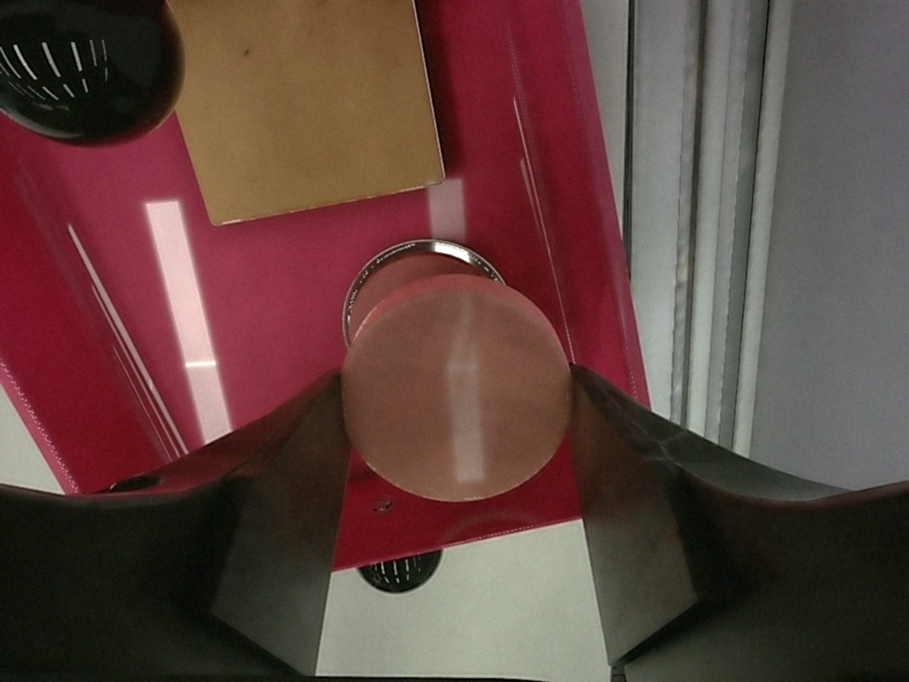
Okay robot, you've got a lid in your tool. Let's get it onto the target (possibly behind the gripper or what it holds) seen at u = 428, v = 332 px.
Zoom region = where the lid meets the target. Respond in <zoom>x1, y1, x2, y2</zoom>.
<zoom>290, 180, 670, 560</zoom>
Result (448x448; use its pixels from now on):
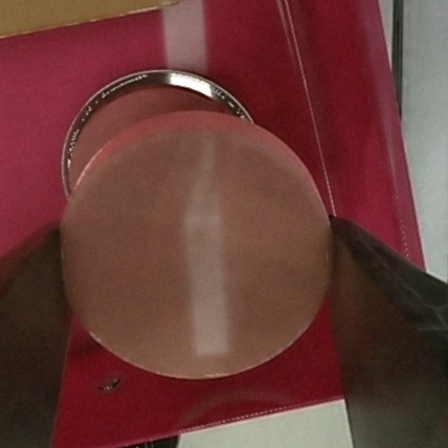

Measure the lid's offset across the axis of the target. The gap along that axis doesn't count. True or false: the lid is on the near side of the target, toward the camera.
False

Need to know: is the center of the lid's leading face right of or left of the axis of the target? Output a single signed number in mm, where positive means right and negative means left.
9

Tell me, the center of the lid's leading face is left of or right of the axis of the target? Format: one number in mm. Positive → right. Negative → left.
9
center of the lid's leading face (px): (195, 236)
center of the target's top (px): (162, 179)
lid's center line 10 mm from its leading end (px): (195, 256)
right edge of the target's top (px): (255, 187)
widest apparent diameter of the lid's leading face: 258 px
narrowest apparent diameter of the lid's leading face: 236 px
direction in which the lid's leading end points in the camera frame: [0.02, -0.34, 0.94]
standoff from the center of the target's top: 33 mm
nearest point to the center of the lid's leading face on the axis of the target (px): (154, 229)
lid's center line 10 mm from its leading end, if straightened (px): (195, 256)
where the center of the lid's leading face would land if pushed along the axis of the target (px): (196, 185)
